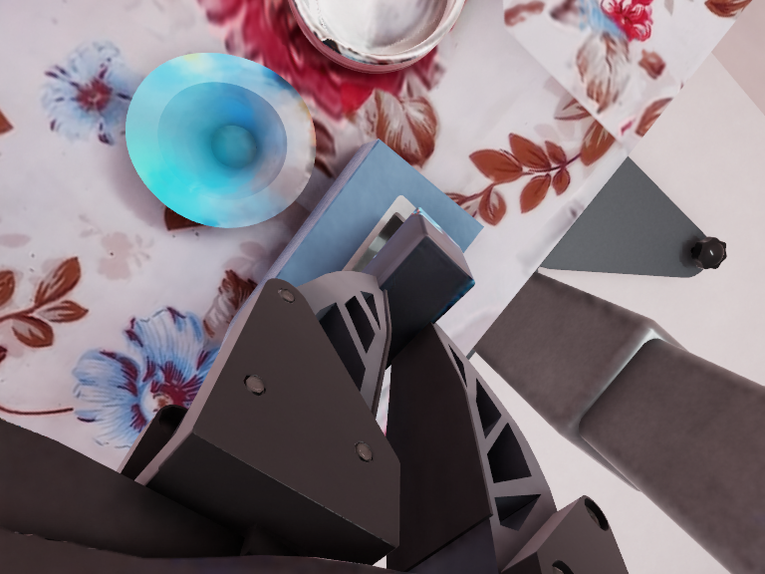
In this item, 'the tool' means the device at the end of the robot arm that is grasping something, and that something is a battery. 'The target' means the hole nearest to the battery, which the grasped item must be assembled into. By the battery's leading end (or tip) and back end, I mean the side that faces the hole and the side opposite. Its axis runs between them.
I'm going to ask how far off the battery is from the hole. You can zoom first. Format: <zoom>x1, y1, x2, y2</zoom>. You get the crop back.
<zoom>240, 120, 550, 430</zoom>
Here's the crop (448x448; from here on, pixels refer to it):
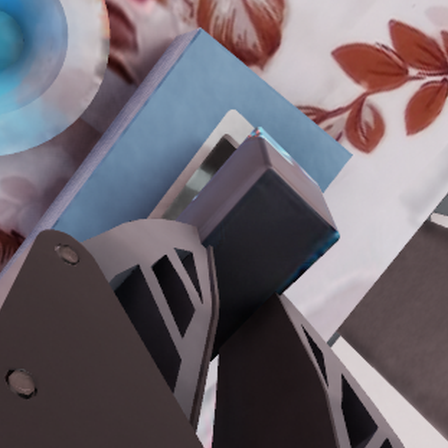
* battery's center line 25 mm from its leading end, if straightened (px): (250, 256)
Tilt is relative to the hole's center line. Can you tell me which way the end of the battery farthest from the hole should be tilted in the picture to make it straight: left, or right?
Right
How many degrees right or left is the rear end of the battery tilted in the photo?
9° left.
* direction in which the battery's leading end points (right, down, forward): [-0.02, -0.42, 0.91]
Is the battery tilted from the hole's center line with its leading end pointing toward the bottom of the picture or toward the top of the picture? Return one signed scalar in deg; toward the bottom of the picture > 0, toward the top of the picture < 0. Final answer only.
-12
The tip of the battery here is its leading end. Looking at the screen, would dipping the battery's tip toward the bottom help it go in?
Yes
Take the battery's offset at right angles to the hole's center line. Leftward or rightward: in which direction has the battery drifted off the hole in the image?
Rightward
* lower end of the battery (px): (223, 228)
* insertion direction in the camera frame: [-0.17, -0.22, 0.96]
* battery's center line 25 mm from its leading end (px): (228, 284)
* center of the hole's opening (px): (199, 242)
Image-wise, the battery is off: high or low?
High
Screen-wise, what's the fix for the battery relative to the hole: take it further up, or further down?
Take it further down on the screen.
